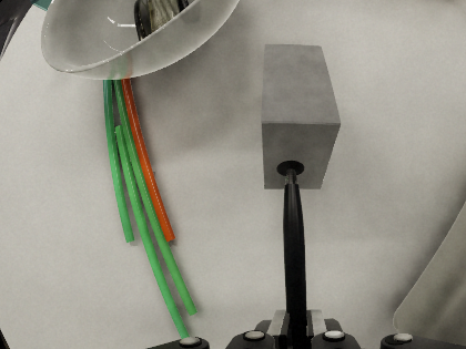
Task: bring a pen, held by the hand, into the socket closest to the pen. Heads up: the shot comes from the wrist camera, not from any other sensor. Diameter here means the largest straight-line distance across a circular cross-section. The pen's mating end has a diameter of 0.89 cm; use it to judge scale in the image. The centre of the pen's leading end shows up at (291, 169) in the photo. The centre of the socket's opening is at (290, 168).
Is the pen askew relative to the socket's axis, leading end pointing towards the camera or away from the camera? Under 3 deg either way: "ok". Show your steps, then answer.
If it were straight, the pen would be seen about 54° from end-on
It's seen about 76° from end-on
Its back end leans 76 - 54 = 22° away from the camera, so its leading end points towards the camera
Answer: towards
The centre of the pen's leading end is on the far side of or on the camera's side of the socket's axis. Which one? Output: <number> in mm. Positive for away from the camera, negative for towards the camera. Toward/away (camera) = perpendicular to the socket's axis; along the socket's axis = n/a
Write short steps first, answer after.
Leading end at (291, 169), socket at (290, 168)
Gap along the axis ≈ 3.2 mm
Pushed straight in, it lands at (290, 163)
Its miss has a component of 5.4 px towards the camera
Scale that way ≈ 1.34 px/mm
Offset = 5.4 / 1.34 = 4.0 mm
Answer: -4.0
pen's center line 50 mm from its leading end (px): (295, 288)
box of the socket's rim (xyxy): [276, 160, 304, 176]
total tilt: 21 deg
